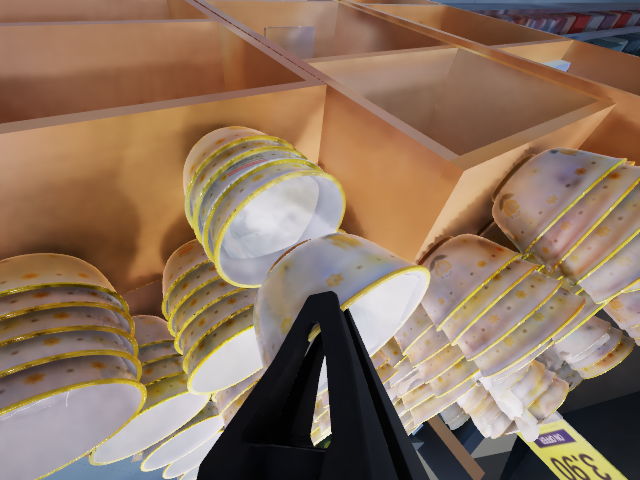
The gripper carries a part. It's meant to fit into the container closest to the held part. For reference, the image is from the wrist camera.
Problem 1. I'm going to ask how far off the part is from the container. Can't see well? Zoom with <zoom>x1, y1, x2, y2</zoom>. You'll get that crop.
<zoom>100, 60, 410, 370</zoom>
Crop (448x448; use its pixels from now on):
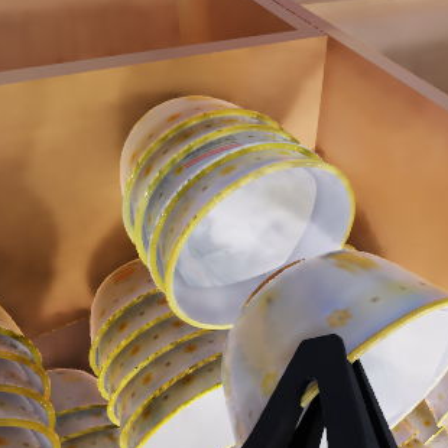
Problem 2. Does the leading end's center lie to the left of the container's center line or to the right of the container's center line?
left
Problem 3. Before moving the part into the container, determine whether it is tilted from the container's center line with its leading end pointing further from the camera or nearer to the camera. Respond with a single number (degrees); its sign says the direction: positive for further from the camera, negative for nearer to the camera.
+3
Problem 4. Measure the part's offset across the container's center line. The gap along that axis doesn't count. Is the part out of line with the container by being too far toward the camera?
Yes
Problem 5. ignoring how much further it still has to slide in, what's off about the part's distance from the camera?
it's too close
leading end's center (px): (290, 303)
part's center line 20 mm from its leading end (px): (312, 330)
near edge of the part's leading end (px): (267, 275)
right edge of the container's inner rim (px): (349, 195)
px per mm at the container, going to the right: 1.8
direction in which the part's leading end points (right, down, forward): [-0.57, -0.61, 0.55]
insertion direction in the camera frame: [-0.57, -0.65, 0.50]
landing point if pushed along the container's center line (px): (257, 259)
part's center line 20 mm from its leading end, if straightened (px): (312, 332)
